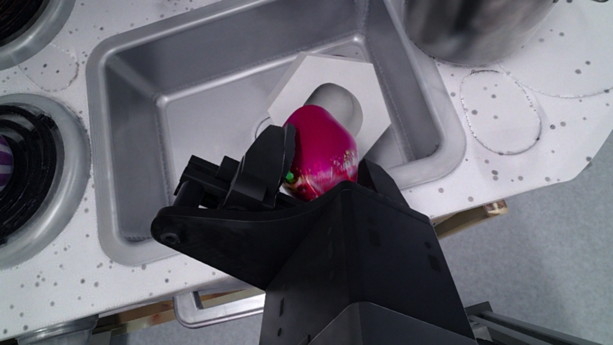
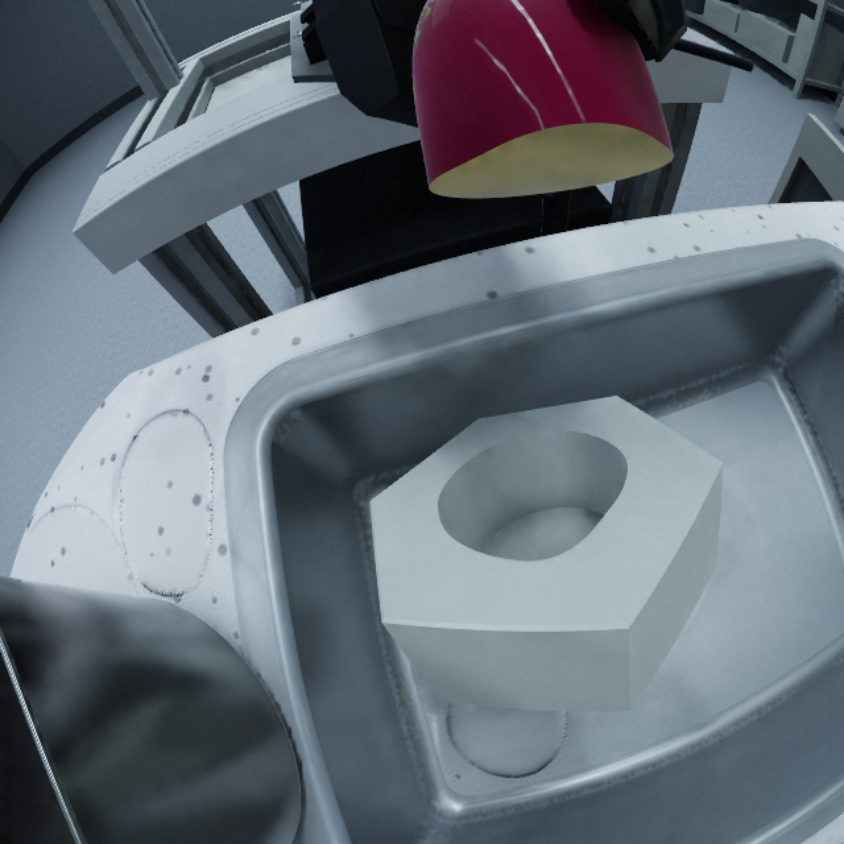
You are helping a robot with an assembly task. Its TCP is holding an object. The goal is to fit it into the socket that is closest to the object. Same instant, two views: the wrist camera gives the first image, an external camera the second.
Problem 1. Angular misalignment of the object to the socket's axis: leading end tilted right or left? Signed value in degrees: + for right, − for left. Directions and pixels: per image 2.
-8
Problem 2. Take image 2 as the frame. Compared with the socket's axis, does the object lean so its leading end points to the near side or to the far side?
Near side
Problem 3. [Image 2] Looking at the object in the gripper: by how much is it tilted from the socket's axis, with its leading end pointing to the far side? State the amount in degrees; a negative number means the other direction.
-9
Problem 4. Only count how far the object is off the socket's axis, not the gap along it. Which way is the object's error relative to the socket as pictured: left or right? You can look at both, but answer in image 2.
Right
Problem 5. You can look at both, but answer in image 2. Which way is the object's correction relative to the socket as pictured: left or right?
Left
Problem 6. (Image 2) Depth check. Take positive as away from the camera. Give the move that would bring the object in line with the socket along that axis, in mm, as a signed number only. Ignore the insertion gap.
+2.7
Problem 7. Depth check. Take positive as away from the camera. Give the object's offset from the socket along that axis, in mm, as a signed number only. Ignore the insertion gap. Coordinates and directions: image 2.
-2.7
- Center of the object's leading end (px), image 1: (315, 145)
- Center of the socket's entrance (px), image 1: (331, 117)
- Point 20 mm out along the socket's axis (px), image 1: (338, 125)
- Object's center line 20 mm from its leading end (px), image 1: (316, 167)
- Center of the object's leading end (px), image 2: (551, 168)
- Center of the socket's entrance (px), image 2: (528, 486)
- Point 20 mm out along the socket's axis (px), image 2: (504, 406)
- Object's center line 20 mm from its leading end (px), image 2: (524, 64)
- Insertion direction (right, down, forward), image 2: [0.35, 0.85, 0.39]
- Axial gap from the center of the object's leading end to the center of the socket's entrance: 59.9 mm
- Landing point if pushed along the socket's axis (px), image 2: (623, 472)
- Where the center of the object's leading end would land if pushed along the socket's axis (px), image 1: (300, 116)
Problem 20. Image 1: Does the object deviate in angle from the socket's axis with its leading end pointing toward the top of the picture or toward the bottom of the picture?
Up
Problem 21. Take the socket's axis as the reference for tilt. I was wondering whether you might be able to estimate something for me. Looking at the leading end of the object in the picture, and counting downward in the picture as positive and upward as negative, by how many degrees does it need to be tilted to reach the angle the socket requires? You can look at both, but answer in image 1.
+10°
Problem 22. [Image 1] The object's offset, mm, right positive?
-20.7 mm
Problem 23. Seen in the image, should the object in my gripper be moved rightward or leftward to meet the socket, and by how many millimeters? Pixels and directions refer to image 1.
Rightward, 20.7 mm
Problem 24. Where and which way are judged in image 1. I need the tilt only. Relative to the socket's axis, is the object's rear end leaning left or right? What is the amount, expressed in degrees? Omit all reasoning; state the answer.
Left, 8°
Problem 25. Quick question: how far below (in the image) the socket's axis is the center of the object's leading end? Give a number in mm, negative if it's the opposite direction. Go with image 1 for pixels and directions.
-1.7
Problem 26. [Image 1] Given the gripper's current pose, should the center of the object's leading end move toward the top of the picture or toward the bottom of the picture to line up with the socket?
Down
